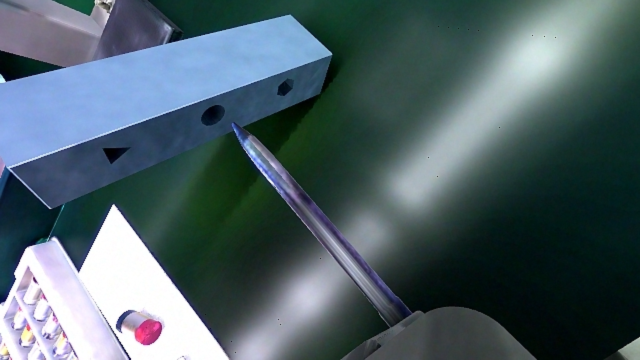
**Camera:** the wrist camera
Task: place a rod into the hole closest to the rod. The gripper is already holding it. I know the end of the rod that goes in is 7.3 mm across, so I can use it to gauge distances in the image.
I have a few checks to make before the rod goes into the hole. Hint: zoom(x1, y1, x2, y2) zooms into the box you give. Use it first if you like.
zoom(180, 60, 290, 170)
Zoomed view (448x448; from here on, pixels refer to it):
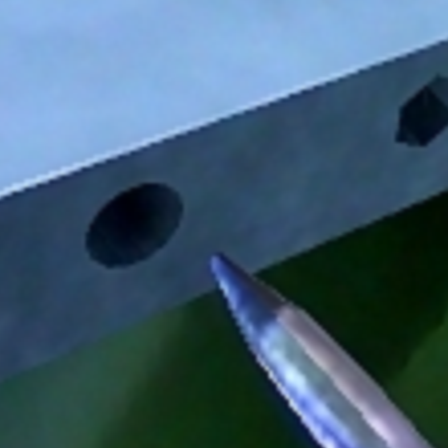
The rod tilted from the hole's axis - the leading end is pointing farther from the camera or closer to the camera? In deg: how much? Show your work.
Leading end at (217, 260)
20 mm back along its center line: (319, 379)
If it were straight, that would be at (319, 381)
The difference has a component of 1.5 px closer to the camera
At about 4.24 px/mm, that's 1.5 / 4.24 = 0.4 mm
Its tail end leans asin(0.4 / 20) = 1° that way, so its leading end points farther from the camera
=> 1 degree farther
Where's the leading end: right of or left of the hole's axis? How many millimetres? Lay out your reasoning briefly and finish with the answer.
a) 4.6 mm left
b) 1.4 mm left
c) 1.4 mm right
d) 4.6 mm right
Leading end at (217, 260), hole at (135, 226)
Gap along the axis ≈ 9.1 mm
Pushed straight in, it lands at (173, 207)
Its miss has a component of 40.6 px right
Scale that way ≈ 8.75 px/mm
Offset = 40.6 / 8.75 = 4.6 mm
=> d
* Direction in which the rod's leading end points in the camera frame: [-0.64, -0.71, 0.29]
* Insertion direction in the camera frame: [-0.64, -0.72, 0.28]
